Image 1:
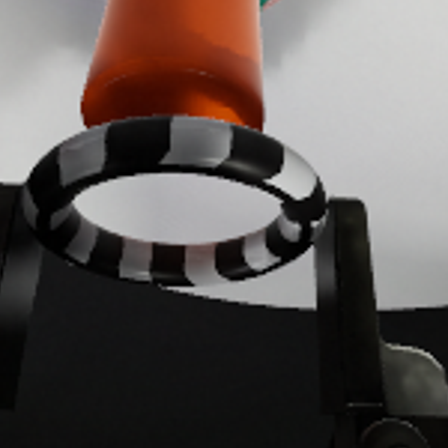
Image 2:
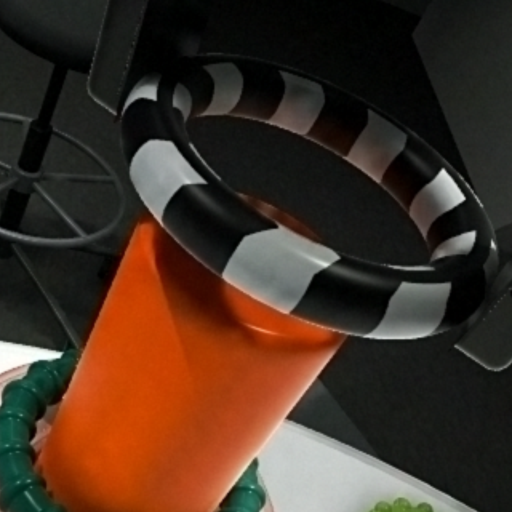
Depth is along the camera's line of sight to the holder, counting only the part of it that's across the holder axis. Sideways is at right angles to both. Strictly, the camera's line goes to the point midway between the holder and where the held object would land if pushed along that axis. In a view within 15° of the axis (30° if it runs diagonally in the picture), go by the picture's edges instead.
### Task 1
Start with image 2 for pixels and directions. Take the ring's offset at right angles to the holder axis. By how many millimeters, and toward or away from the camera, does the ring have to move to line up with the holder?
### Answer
5 mm away from the camera.

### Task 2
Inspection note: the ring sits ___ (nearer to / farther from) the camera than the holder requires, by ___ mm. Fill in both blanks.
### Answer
Nearer to, 5 mm

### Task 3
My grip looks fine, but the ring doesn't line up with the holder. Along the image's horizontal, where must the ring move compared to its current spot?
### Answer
To the left of it.
